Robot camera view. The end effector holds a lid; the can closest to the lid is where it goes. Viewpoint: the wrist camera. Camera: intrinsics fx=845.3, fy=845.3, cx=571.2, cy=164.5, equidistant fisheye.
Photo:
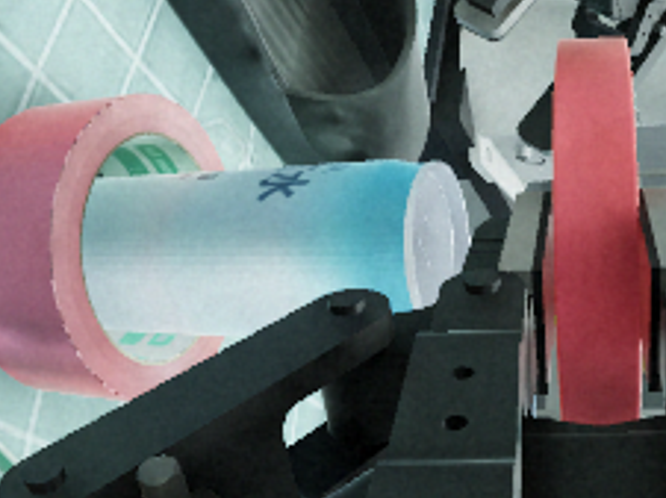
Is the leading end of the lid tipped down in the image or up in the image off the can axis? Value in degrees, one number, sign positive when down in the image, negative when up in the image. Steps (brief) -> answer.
Leading end at [565, 251]
10 mm back along its center line: [608, 250]
If it were straight, that would be at [608, 249]
The difference has a component of 0.6 px down in the image
At about 4.37 px/mm, that's 0.6 / 4.37 = 0.1 mm
Its tail end leans asin(0.1 / 10) = 1° that way, so its leading end points up in the image
Answer: -1
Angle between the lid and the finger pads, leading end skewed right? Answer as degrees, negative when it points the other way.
-89
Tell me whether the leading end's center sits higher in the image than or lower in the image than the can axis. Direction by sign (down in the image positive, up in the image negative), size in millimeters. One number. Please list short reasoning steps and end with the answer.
Leading end at [565, 251], can at [444, 249]
Gap along the axis ≈ 40.9 mm
Pushed straight on, it lands at [399, 256]
Its miss has a component of 5.6 px down in the image
Scale that way ≈ 3.83 px/mm
Offset = 5.6 / 3.83 = 1.5 mm
Answer: +1.5
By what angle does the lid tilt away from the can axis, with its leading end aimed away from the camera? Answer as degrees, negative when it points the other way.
-9
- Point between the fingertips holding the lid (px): [594, 253]
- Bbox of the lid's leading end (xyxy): [552, 39, 573, 463]
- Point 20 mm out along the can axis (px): [513, 247]
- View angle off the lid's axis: 88 degrees
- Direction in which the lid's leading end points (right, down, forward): [-1.00, 0.03, 0.03]
